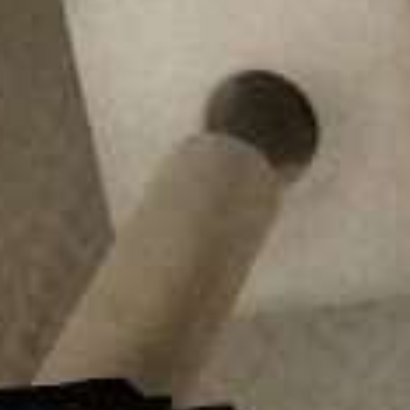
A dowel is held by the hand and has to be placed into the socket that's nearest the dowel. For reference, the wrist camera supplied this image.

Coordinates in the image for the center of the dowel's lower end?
(222, 183)
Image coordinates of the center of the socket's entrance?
(259, 131)
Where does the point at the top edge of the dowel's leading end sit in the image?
(216, 129)
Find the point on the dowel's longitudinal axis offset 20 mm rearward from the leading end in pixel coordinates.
(137, 346)
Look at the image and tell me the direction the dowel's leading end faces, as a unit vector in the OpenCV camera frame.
[0.25, -0.59, 0.77]
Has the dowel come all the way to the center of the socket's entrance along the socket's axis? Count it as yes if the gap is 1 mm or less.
No
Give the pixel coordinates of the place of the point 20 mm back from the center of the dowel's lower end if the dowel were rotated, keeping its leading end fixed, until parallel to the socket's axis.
(105, 266)
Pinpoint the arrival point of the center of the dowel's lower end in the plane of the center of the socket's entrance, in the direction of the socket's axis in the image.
(272, 147)
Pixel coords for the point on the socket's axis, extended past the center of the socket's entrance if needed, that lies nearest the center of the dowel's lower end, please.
(207, 166)
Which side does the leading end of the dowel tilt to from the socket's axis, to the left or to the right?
Left
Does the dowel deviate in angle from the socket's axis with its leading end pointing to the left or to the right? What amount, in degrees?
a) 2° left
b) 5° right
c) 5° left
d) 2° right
c
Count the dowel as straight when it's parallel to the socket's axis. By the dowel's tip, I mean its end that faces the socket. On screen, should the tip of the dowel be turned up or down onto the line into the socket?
down
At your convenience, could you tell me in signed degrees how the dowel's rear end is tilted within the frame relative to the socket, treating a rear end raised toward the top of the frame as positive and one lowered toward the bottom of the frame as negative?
-16°
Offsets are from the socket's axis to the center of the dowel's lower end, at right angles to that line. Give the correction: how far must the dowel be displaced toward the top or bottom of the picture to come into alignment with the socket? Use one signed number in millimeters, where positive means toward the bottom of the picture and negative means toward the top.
-1 mm
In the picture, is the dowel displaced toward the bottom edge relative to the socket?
Yes
